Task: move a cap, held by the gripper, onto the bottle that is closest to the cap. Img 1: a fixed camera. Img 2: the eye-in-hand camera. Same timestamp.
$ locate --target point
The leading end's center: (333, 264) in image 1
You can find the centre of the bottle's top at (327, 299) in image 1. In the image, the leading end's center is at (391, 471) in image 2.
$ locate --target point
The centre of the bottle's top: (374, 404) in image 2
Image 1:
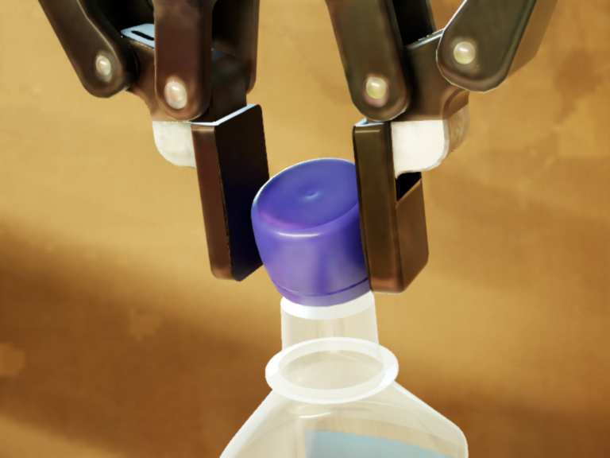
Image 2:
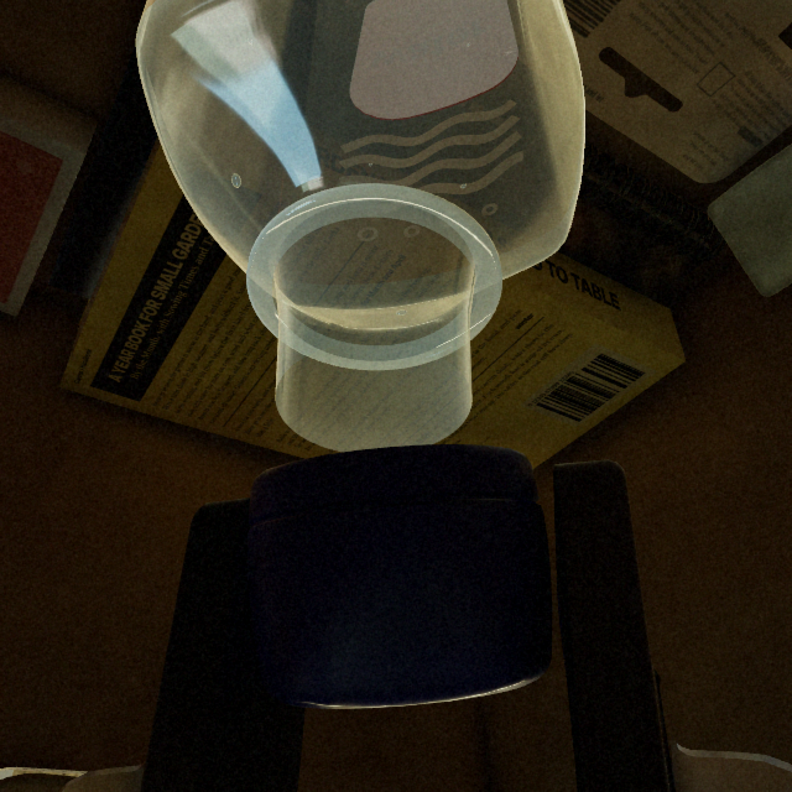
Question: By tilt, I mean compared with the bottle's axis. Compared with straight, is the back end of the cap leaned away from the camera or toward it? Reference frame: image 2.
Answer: Away from the camera
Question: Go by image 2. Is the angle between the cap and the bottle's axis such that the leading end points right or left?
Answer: left
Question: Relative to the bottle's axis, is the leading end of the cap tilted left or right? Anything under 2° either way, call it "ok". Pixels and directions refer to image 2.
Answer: left
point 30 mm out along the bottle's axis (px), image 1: (319, 181)
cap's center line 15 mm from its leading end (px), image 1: (318, 216)
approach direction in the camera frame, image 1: [0.07, 0.94, 0.32]
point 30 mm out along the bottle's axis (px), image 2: (371, 667)
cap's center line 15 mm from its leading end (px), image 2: (402, 614)
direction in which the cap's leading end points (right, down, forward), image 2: [-0.08, -0.97, 0.25]
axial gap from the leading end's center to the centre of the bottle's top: 9.3 mm
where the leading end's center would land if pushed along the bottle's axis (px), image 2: (390, 401)
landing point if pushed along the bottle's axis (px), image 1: (335, 300)
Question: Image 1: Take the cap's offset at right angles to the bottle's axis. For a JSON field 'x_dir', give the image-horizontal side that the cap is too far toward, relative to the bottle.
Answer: right
